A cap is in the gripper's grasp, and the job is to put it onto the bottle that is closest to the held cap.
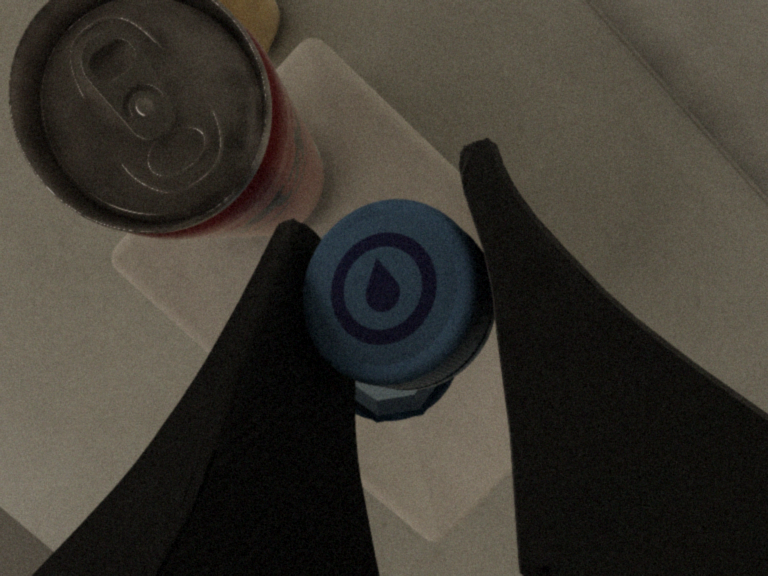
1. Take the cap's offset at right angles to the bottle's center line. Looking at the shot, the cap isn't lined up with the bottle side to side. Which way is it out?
Right
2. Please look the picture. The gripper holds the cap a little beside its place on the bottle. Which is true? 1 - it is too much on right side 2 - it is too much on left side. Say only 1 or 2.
1
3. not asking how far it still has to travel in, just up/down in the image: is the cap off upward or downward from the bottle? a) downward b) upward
b
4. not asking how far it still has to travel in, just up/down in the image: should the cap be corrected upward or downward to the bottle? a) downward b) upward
a
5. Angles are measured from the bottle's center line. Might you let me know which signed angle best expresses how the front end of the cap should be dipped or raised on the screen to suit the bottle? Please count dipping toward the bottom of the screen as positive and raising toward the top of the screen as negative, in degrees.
-17°
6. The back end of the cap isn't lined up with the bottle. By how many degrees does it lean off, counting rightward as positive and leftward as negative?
-25°
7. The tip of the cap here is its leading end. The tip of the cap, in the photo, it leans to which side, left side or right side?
right
